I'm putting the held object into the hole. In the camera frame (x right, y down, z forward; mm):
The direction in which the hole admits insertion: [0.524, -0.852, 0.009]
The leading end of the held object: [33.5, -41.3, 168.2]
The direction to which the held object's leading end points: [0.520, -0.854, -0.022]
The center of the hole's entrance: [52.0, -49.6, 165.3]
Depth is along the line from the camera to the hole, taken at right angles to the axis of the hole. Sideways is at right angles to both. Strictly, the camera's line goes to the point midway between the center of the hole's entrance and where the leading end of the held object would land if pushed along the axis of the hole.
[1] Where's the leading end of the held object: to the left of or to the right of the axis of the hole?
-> Left
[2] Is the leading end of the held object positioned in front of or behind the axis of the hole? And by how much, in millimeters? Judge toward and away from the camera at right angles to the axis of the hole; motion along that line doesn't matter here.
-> 2.2 mm behind
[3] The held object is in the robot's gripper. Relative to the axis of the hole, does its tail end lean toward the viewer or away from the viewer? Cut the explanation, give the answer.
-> Away
